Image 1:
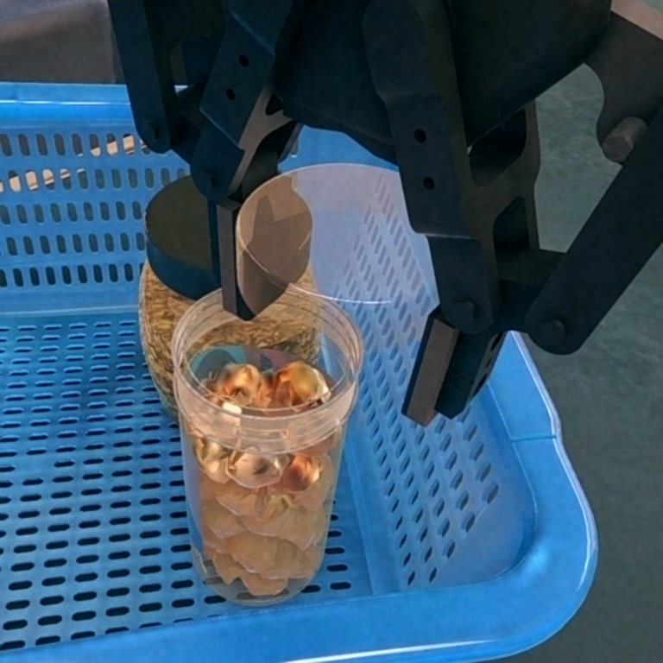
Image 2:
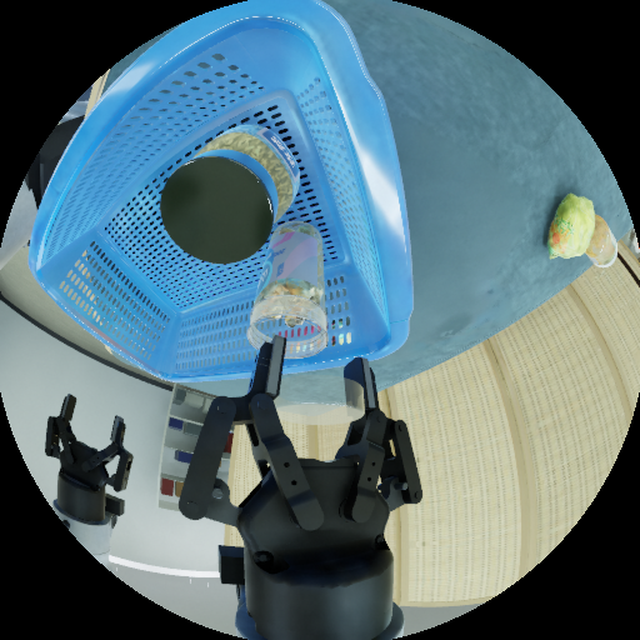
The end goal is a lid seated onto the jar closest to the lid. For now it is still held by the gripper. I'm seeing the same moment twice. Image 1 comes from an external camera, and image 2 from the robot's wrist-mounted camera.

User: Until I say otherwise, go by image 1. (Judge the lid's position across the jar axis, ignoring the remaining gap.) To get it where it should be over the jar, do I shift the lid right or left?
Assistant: left
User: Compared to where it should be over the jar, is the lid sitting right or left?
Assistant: right
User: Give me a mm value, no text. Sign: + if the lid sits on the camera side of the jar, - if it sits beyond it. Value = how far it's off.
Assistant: 7
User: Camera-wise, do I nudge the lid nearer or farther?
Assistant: farther
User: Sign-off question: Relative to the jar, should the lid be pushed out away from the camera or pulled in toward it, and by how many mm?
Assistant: Out away from the camera, 7 mm
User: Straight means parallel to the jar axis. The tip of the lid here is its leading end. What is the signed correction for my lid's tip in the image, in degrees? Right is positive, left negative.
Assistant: -2°
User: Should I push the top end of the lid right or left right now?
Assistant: Right
